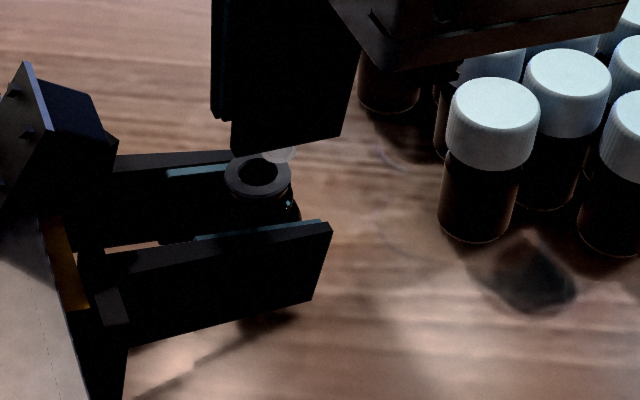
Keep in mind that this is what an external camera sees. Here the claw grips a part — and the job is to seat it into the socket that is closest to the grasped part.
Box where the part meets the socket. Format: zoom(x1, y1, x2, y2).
zoom(210, 90, 360, 240)
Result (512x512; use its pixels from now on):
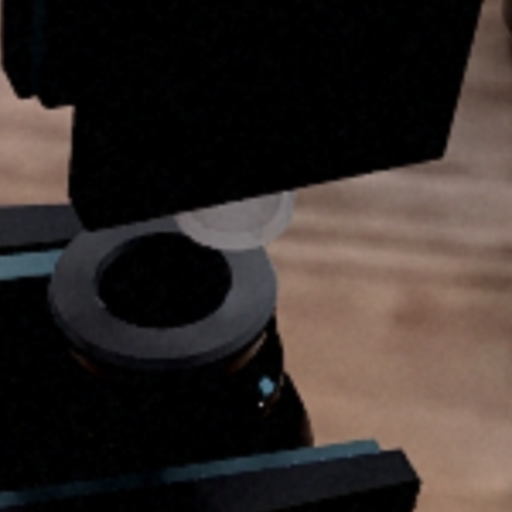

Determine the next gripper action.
Tilt the part's upper end 2° left and 3° farther from the camera, pivoting on its leading end. Move the part 6 mm left and 2 mm closer to the camera. Then push it straight in.

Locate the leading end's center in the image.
(232,208)

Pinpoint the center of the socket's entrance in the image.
(163,280)

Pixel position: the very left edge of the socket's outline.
(96,282)

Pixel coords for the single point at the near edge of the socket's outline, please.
(164,326)

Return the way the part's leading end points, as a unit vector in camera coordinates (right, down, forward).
[-0.06, 0.66, 0.75]

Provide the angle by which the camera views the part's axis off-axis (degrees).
45

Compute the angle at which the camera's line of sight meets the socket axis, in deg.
46

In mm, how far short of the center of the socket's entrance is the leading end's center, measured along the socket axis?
6 mm

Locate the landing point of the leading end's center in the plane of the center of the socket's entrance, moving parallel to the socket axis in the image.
(234,261)

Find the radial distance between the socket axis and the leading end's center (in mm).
6
